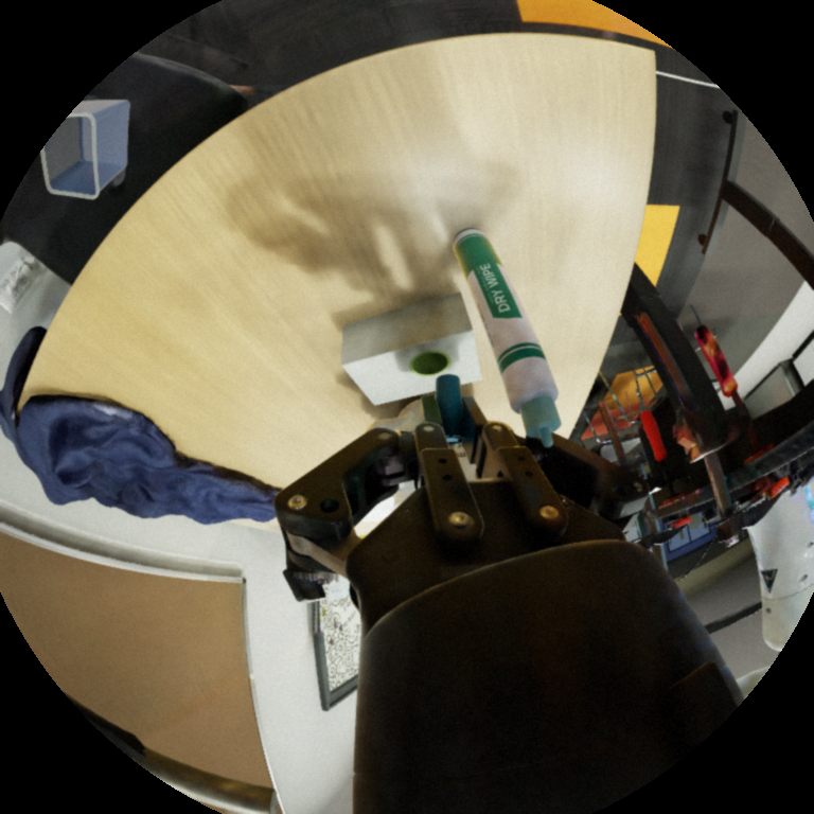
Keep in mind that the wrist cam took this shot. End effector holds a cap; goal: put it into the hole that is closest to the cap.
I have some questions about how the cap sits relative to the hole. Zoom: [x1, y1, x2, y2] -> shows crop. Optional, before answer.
[380, 330, 500, 450]
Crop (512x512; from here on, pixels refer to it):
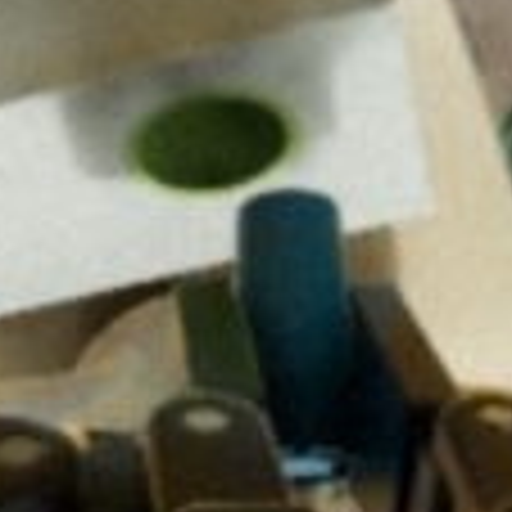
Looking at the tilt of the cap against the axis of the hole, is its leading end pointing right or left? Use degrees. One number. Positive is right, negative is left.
8
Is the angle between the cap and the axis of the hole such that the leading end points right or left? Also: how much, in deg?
8 deg right
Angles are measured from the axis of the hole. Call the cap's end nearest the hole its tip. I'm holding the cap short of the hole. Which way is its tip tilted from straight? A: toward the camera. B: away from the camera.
A
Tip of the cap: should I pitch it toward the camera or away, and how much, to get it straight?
Away, 7°
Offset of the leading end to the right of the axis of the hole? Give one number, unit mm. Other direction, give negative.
8.4
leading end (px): (288, 210)
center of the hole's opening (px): (212, 146)
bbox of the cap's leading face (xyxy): [235, 187, 340, 232]
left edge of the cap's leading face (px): (235, 213)
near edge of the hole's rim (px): (202, 99)
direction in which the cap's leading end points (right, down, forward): [0.02, -0.93, 0.36]
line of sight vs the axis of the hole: 53 deg
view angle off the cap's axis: 64 deg
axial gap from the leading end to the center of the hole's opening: 11.1 mm
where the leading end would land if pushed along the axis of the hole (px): (274, 144)
